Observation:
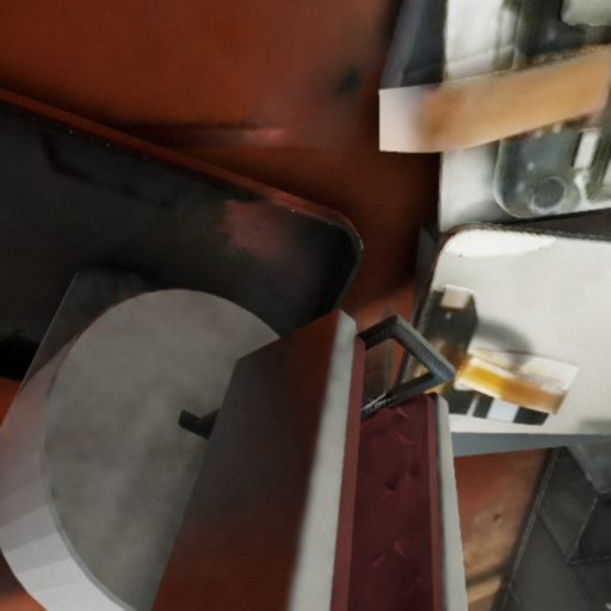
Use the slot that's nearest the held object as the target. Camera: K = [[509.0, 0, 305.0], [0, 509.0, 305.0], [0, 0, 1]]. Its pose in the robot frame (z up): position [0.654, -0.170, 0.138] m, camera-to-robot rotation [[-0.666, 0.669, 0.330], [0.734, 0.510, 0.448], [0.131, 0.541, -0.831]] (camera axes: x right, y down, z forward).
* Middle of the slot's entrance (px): (218, 435)
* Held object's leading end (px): (227, 442)
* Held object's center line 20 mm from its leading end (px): (304, 405)
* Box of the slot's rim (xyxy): [178, 411, 254, 457]
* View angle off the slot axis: 36.9°
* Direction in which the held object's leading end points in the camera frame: [-0.73, 0.46, 0.51]
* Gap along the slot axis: 2.2 mm
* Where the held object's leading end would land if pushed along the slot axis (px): (221, 445)
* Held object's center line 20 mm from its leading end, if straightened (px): (296, 412)
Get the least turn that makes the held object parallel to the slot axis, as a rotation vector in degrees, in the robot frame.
[2, 6, 4]
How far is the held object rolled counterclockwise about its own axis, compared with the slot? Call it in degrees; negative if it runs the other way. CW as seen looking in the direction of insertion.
-1.4
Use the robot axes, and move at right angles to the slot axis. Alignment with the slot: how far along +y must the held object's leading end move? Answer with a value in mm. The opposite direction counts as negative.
-1.2
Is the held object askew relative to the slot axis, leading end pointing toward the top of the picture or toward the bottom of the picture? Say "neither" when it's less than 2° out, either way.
neither
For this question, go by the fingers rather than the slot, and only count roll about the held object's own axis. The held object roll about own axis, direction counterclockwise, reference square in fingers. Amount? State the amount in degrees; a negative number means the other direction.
+0.2
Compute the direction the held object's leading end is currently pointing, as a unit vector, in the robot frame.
[0.96, -0.07, -0.27]
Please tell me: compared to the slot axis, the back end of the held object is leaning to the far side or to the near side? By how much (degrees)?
7.2° to the far side
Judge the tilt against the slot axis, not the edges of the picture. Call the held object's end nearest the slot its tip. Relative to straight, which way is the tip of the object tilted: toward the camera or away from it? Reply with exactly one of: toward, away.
toward
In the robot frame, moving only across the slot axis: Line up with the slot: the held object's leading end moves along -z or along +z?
-z
